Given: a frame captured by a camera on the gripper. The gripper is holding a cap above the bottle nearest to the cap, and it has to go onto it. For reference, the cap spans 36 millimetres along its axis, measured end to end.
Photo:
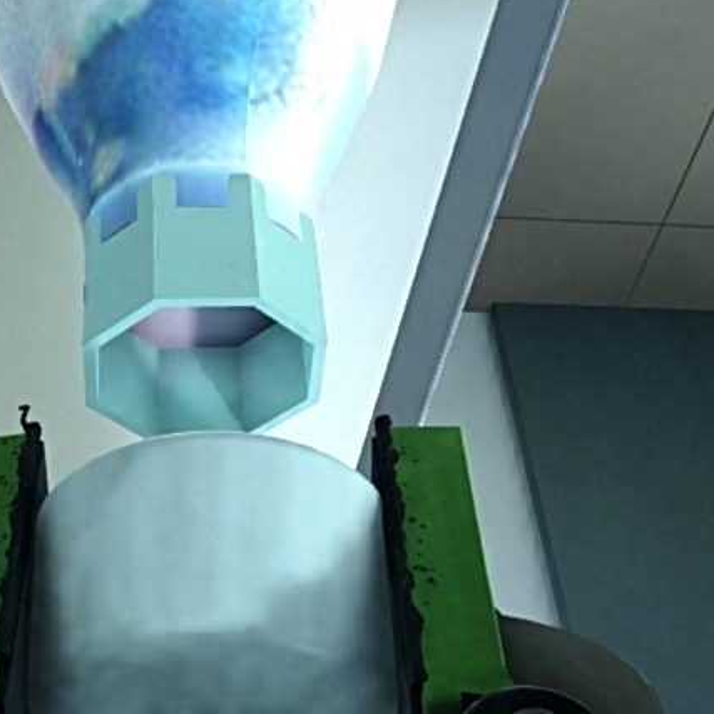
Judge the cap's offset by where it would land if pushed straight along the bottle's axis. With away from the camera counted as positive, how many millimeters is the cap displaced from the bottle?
-8.8 mm
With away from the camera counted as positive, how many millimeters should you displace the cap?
8.8 mm
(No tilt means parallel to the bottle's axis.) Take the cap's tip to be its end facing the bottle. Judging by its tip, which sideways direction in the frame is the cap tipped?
Right
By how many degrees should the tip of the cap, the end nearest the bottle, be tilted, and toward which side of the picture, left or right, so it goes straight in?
2° to the left
